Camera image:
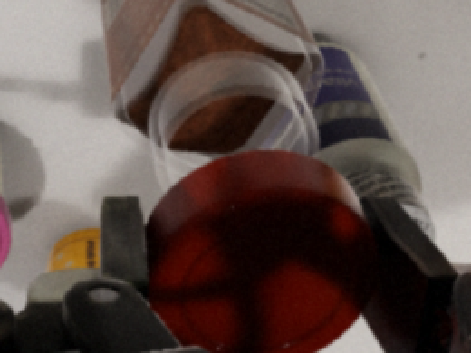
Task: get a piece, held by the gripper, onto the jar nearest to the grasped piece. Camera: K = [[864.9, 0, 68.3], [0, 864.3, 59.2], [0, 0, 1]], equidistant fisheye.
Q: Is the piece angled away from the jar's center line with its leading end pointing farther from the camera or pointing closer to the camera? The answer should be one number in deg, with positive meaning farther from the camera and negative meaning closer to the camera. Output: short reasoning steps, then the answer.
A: Leading end at (253, 244)
10 mm back along its center line: (261, 277)
If it were straight, that would be at (262, 280)
The difference has a component of 3.1 px closer to the camera
At about 3.64 px/mm, that's 3.1 / 3.64 = 0.9 mm
Its rear end leans asin(0.9 / 10) = 5° that way, so its leading end points farther from the camera
Final answer: 5
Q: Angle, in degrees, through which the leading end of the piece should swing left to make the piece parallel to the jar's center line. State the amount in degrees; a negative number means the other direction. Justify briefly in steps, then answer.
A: Leading end at (253, 244)
10 mm back along its center line: (261, 277)
If it were straight, that would be at (262, 280)
The difference has a component of 0.2 px left
At about 5.38 px/mm, that's 0.2 / 5.38 = 0.0 mm
Its rear end leans asin(0.0 / 10) = 0° that way
Final answer: 0
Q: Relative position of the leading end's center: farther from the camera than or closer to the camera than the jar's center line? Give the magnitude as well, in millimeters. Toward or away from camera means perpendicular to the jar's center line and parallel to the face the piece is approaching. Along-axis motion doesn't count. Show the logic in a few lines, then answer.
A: Leading end at (253, 244), jar at (238, 157)
Gap along the axis ≈ 31.9 mm
Pushed straight on, it lands at (227, 148)
Its miss has a component of 11.5 px closer to the camera
Scale that way ≈ 3.49 px/mm
Offset = 11.5 / 3.49 = 3.3 mm
Final answer: Closer, 3.3 mm
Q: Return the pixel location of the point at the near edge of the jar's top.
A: (219, 89)
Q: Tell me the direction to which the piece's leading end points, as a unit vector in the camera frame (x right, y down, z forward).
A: [0.02, -0.44, 0.90]
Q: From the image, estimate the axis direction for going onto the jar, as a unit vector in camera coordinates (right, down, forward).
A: [-0.01, -0.51, 0.86]
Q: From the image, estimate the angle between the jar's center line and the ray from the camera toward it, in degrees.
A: 39°
